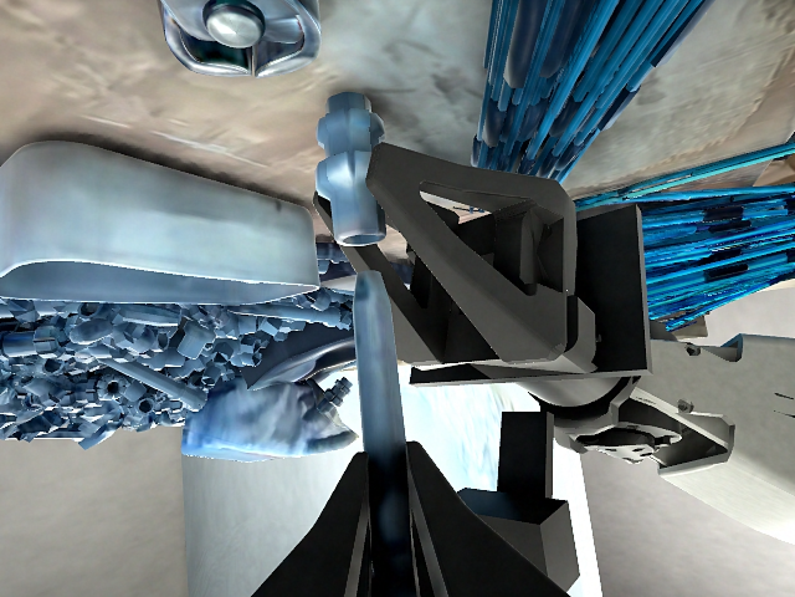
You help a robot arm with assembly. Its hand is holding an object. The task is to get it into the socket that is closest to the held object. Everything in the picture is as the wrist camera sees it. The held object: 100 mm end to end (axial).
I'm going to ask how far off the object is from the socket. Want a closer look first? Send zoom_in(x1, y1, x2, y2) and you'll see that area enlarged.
zoom_in(250, 210, 470, 430)
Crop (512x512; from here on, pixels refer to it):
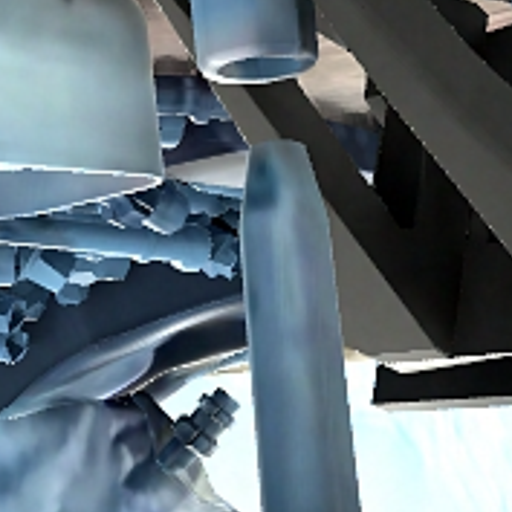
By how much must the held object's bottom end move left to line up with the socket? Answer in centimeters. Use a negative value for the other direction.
0.1
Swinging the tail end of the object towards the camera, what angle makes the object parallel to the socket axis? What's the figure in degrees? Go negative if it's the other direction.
-9
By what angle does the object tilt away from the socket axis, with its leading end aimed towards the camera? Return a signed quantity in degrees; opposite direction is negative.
-9
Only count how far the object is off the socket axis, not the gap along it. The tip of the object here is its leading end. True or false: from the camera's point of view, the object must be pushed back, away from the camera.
True
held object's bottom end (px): [276, 149]
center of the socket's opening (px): [259, 68]
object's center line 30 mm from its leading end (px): [301, 406]
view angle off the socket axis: 75°
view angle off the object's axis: 70°
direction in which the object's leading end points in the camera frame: [-0.11, -0.95, 0.28]
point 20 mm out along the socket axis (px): [276, 226]
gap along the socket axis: 1.2 cm
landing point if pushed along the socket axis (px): [265, 54]
